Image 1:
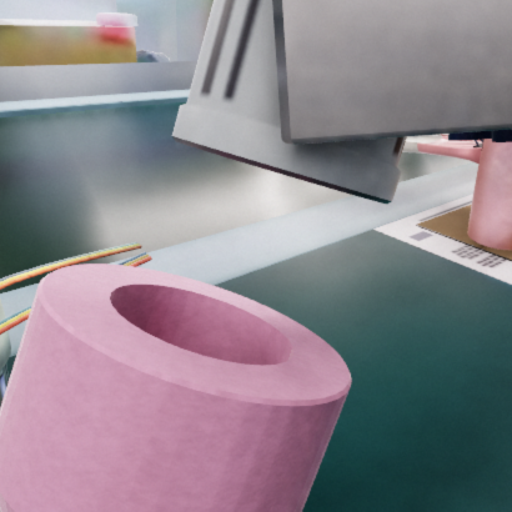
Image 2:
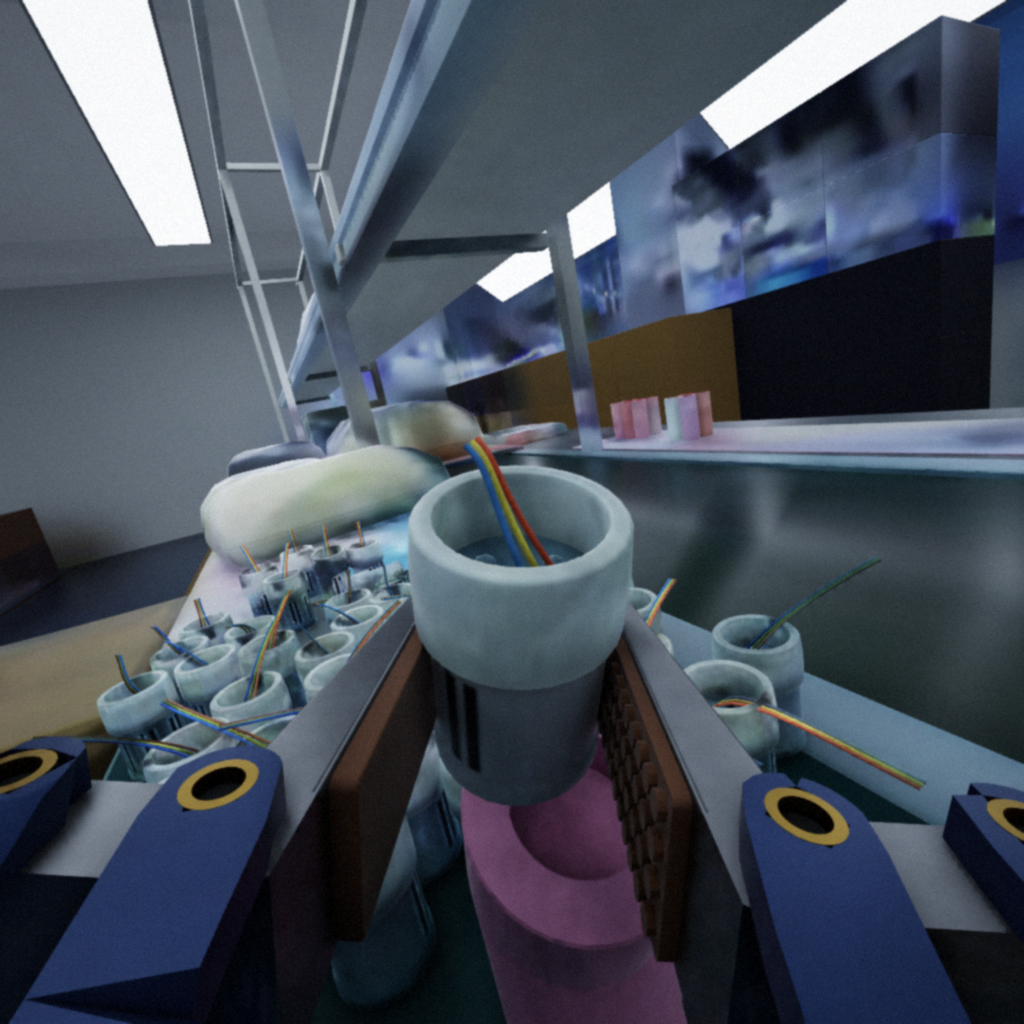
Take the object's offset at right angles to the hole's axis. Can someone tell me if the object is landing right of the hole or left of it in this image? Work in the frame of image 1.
It's landing right of it.
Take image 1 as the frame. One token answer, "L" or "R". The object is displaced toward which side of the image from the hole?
R
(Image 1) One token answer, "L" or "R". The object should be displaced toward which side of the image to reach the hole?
L
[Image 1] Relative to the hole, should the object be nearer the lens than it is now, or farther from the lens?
Farther
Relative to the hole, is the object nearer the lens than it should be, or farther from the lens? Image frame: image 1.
Nearer
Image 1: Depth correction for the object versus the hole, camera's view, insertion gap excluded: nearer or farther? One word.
farther
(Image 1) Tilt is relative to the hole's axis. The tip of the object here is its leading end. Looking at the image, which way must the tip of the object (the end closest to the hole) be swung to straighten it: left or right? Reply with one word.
left
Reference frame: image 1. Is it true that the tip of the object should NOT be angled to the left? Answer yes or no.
no
